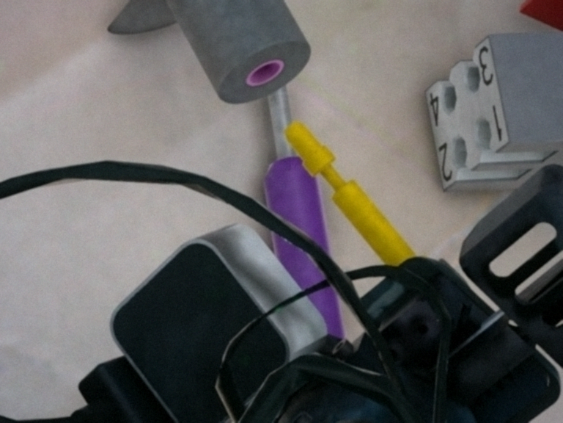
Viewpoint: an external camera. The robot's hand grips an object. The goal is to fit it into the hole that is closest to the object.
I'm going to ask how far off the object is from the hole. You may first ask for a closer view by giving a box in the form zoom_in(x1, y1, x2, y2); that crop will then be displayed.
zoom_in(180, 0, 400, 220)
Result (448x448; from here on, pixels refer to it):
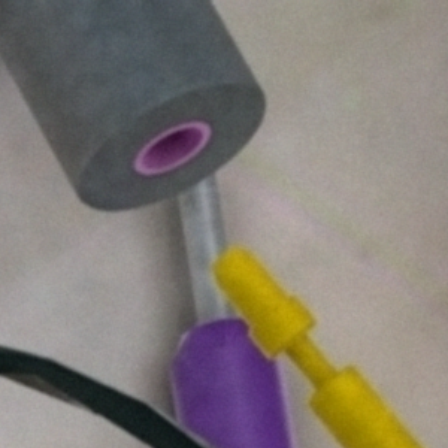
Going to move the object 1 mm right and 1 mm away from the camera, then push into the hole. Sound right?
Not yet. Tilt the object's rear end 10° left and 17° towards the camera, pivoting on its leading end. Then make that move, and push it straight in.
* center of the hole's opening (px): (172, 148)
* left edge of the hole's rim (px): (142, 165)
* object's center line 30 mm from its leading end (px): (346, 404)
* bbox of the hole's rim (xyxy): [142, 127, 203, 169]
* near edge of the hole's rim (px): (165, 135)
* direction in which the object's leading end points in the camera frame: [-0.63, -0.77, 0.07]
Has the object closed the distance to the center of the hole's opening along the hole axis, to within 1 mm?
no
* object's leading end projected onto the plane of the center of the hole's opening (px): (164, 149)
